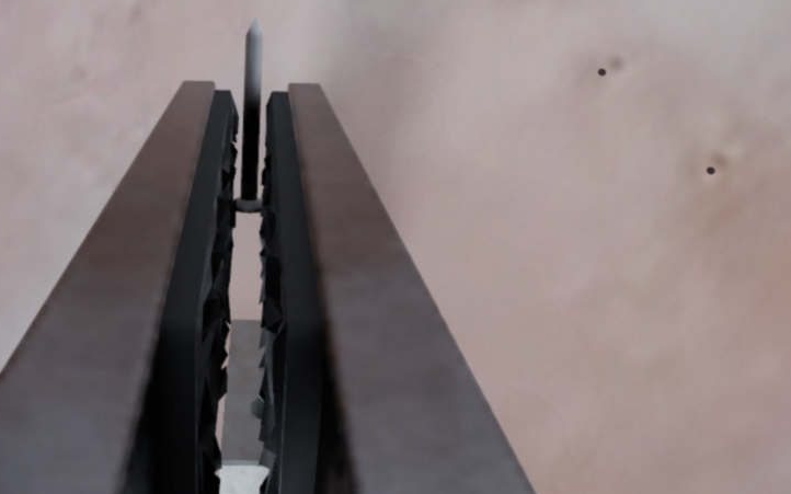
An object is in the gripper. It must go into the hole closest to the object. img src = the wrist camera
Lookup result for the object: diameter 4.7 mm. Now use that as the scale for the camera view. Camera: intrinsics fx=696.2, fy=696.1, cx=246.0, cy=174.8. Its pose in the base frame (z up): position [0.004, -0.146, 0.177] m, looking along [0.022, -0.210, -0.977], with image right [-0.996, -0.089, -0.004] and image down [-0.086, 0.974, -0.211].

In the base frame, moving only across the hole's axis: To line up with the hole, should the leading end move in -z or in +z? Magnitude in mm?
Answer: -z, 5.5 mm

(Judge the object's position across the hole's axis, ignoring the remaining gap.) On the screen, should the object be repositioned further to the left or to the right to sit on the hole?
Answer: It should be repositioned further to the right.

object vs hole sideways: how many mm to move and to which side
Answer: 4.0 mm, right

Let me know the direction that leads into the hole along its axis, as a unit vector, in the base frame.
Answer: [-0.06, 0.90, -0.43]

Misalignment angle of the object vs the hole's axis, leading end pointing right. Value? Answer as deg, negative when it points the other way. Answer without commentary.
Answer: -0.9

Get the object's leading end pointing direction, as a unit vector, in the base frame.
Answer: [-0.05, 0.90, -0.43]

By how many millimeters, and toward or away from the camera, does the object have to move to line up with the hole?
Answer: 6.2 mm away from the camera.

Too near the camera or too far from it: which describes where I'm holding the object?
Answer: Too near the camera.

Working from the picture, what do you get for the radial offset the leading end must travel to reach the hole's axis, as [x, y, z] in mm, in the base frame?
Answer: [-3.9, -2.9, -5.5]
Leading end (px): (248, 208)
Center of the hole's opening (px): (272, 408)
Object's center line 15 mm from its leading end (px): (252, 90)
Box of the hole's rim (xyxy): [249, 396, 296, 421]
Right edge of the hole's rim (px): (296, 409)
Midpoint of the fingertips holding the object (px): (249, 172)
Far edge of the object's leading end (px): (248, 203)
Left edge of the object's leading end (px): (230, 207)
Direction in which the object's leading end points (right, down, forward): [-0.03, 0.97, 0.23]
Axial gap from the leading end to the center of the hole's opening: 32.2 mm
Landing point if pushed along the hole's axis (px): (244, 432)
